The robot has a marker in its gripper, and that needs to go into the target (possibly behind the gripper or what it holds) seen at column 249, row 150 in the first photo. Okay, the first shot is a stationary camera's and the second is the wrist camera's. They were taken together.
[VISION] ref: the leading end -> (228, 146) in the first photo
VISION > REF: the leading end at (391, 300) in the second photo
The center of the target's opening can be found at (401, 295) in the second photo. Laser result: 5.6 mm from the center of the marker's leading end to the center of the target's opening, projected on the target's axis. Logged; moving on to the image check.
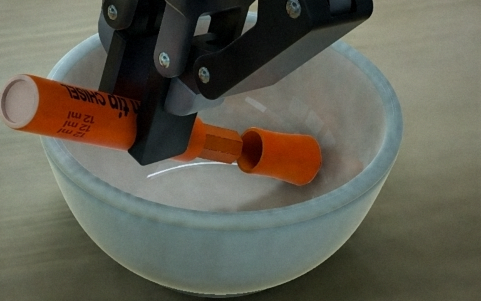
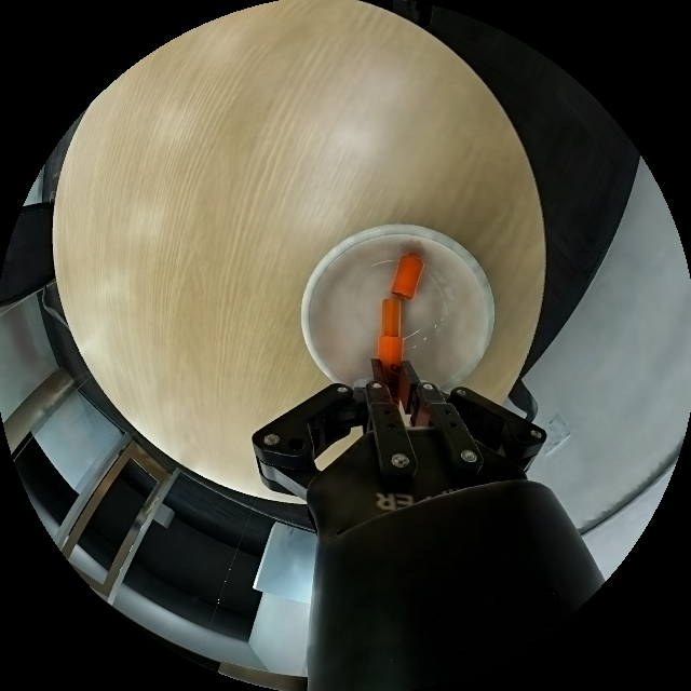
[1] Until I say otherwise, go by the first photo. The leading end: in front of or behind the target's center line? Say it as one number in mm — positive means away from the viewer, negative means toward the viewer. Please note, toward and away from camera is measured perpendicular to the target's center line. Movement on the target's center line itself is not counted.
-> 6.1

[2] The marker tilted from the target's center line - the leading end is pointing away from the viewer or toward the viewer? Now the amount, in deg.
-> away, 17°

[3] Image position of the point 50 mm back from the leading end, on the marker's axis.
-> (146, 128)

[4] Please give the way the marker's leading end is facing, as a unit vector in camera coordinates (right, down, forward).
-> [0.57, 0.12, 0.82]

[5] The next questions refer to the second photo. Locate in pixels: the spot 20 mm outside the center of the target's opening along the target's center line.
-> (393, 321)

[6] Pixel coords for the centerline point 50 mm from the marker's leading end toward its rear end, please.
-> (389, 370)

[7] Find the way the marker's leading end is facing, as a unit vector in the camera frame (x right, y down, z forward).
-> [0.06, -1.00, 0.06]

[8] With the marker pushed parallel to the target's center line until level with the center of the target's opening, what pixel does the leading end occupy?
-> (394, 293)

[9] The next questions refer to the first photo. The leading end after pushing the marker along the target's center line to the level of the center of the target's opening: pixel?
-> (240, 149)
